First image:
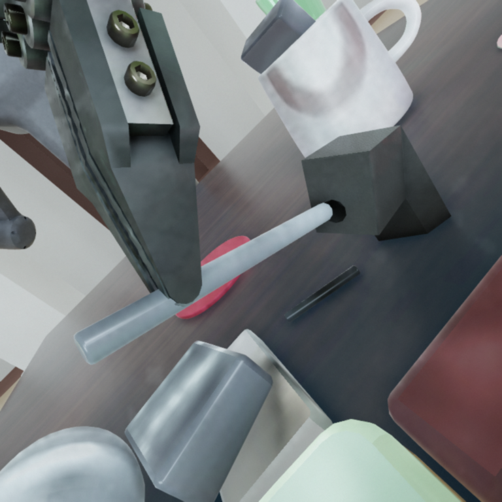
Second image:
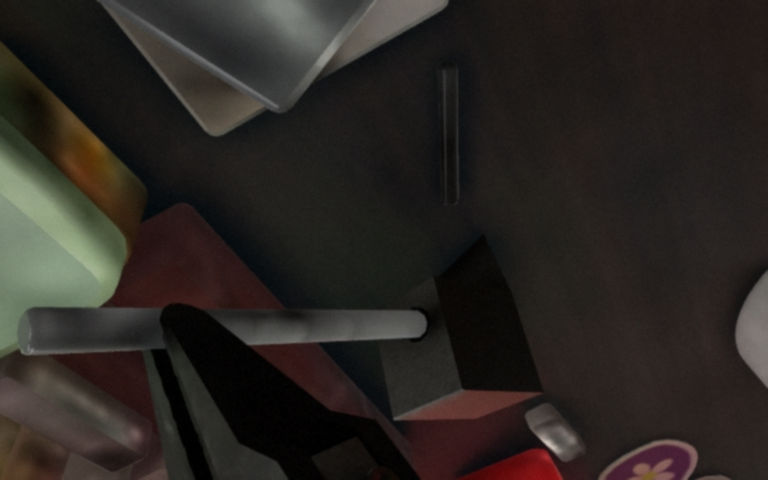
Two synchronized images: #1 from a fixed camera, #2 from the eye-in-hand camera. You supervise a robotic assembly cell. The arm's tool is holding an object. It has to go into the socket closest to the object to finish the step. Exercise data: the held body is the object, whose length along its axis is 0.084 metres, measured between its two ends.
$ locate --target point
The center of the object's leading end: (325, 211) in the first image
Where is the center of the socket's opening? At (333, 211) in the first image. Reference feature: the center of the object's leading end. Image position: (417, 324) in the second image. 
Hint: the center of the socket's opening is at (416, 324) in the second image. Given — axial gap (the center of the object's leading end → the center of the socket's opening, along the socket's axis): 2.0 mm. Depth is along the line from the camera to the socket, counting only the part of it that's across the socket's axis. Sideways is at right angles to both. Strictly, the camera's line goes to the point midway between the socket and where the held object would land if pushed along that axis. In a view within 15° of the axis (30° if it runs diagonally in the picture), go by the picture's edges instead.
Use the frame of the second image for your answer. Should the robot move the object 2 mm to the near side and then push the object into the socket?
Not yet. That move goes the wrong way. Swing the object's tail end 5° toward the top of the picture and 6° to the far side, pivoting on its leading end. Move the object 2 mm to the far side. Then slide it straight in.
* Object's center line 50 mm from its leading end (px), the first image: (222, 269)
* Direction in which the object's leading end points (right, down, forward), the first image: [0.67, -0.38, 0.64]
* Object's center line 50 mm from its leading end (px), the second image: (241, 327)
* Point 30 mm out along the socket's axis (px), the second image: (317, 310)
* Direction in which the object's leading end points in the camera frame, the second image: [0.67, 0.10, 0.74]
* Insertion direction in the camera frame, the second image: [0.73, 0.19, 0.65]
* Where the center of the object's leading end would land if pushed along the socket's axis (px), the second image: (423, 324)
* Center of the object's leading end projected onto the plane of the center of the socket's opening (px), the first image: (327, 208)
